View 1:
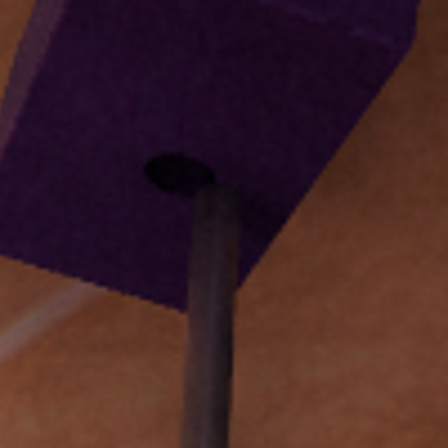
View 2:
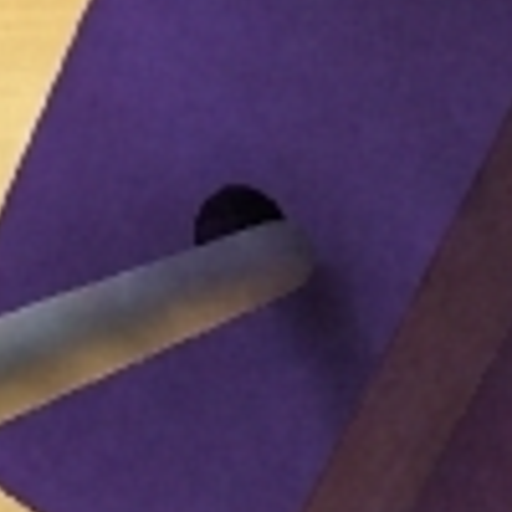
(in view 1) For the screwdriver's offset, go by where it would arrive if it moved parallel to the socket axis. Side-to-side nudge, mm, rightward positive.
-4.0 mm
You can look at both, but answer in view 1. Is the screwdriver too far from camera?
No
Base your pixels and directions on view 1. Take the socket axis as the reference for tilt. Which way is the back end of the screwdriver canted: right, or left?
It's canted right.
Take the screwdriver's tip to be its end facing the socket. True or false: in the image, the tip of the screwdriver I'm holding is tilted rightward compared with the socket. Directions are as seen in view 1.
False
